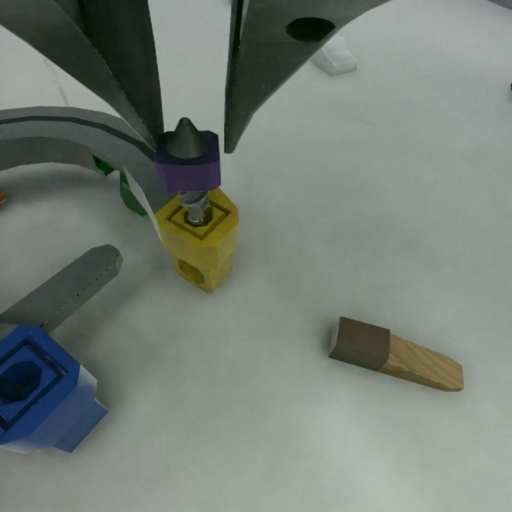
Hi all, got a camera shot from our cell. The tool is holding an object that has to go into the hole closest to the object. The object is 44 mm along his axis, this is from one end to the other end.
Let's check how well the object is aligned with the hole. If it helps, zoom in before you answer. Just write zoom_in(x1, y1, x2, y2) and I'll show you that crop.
zoom_in(140, 130, 270, 260)
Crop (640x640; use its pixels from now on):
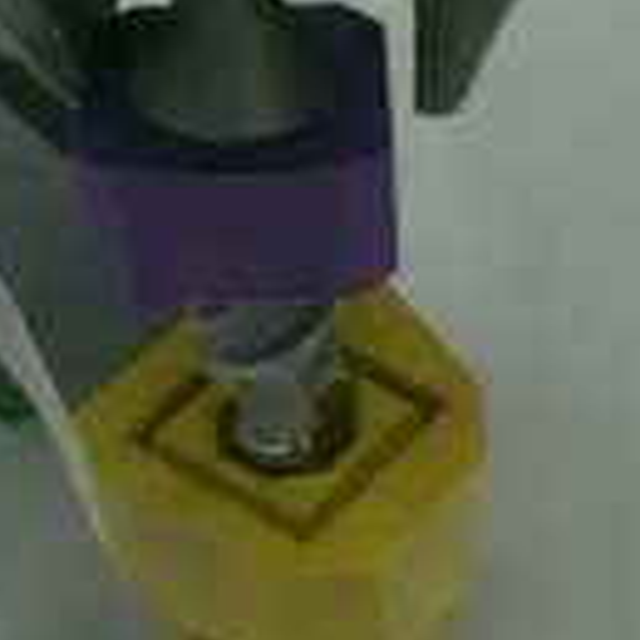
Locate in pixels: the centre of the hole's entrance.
[285, 419]
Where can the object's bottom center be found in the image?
[279, 447]
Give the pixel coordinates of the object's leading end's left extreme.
[241, 451]
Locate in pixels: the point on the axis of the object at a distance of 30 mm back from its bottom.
[242, 134]
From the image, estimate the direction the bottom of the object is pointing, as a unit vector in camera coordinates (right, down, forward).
[-0.04, 0.66, 0.75]
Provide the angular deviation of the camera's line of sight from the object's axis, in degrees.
47°
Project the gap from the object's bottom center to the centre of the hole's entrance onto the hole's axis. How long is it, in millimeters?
1 mm
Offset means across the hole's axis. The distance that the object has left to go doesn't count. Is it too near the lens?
Yes
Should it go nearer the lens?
No
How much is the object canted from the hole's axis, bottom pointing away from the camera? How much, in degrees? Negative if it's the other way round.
-5
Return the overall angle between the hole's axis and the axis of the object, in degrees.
5°
